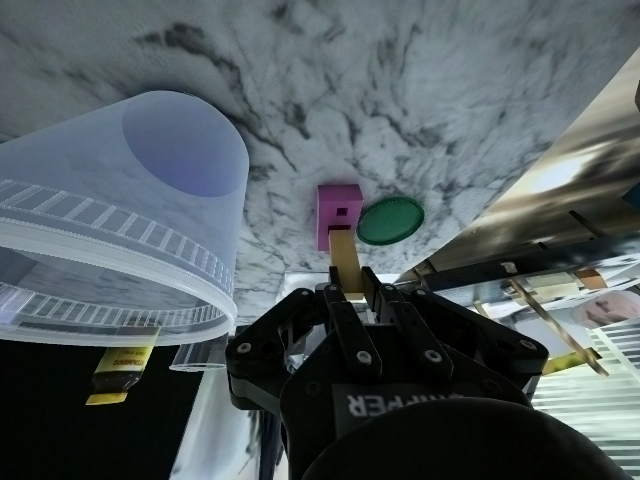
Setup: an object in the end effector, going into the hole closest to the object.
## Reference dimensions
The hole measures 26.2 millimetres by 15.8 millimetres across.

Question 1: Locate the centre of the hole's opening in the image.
[339, 229]
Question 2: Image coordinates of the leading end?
[340, 234]
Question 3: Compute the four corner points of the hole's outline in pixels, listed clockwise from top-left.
[328, 225], [351, 224], [349, 233], [327, 234]
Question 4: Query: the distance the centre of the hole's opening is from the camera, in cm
22.0 cm
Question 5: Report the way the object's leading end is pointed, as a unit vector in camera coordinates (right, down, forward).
[-0.04, -0.75, 0.66]
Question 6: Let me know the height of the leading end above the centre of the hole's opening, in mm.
8
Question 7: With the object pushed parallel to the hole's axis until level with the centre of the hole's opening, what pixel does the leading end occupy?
[339, 228]
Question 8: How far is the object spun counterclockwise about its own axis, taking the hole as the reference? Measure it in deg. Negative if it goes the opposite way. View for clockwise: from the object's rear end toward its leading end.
1
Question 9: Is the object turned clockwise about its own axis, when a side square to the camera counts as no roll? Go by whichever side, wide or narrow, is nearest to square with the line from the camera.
yes
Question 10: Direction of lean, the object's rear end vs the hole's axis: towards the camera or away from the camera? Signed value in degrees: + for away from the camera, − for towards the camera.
-3
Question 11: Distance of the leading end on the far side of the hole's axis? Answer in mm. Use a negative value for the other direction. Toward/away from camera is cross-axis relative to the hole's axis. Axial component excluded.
-2
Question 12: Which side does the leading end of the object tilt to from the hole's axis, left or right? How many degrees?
1° right
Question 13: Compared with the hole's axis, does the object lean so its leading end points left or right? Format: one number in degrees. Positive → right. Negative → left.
1
